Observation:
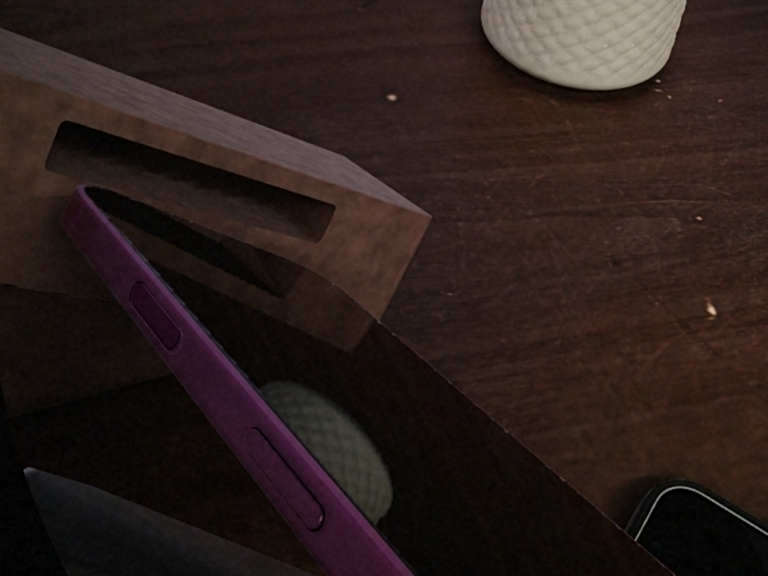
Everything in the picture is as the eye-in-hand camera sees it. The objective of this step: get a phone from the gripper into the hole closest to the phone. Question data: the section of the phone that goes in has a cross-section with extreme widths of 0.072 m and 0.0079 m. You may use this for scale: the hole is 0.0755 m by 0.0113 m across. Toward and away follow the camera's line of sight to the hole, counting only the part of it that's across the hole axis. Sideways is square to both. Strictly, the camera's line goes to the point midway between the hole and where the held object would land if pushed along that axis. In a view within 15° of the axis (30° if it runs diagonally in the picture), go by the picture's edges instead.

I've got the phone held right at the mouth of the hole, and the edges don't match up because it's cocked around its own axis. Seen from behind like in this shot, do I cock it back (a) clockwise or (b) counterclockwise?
b
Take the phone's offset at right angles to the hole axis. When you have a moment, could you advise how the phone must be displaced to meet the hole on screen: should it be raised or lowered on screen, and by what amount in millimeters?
Raised, 9.6 mm
